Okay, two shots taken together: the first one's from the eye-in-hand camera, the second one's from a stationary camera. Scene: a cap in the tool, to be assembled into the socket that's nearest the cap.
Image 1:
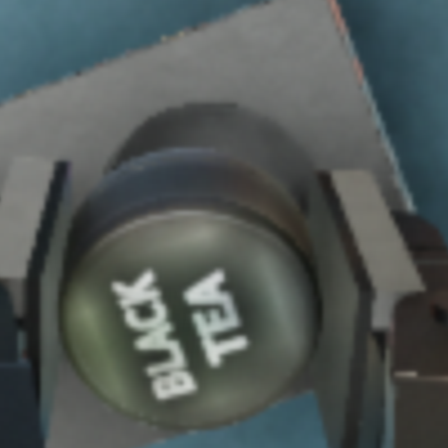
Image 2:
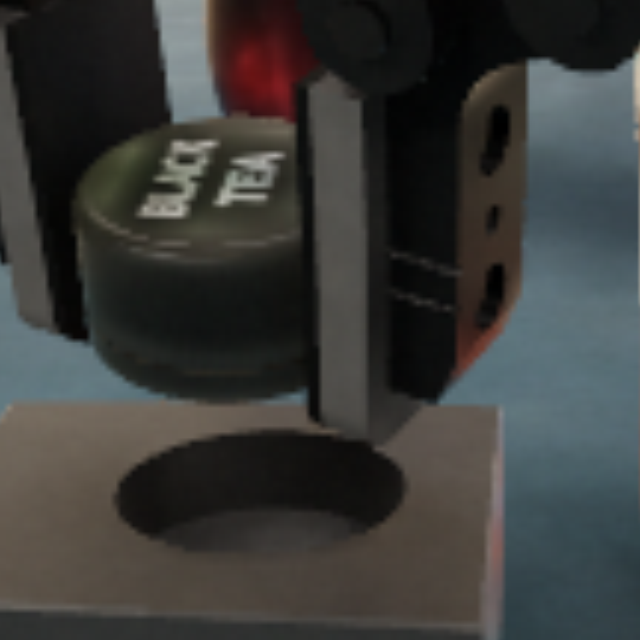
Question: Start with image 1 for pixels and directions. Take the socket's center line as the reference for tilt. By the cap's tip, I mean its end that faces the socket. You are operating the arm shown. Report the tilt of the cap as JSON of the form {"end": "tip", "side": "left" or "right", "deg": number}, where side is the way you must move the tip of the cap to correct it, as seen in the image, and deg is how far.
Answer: {"end": "tip", "side": "right", "deg": 7}
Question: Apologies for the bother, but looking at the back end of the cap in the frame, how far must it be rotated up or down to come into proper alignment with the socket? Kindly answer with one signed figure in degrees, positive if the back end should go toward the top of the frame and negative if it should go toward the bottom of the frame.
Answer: +12°
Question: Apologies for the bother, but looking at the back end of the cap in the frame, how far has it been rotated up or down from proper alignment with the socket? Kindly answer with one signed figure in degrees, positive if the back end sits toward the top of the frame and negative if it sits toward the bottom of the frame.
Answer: -12°
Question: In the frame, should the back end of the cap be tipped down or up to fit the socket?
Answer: up
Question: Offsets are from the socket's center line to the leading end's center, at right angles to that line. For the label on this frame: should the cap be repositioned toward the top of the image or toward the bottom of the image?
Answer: Top
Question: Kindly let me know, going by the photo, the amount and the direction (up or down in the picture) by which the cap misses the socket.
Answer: Down, 1.8 mm
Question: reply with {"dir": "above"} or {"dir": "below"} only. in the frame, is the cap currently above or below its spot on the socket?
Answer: {"dir": "below"}
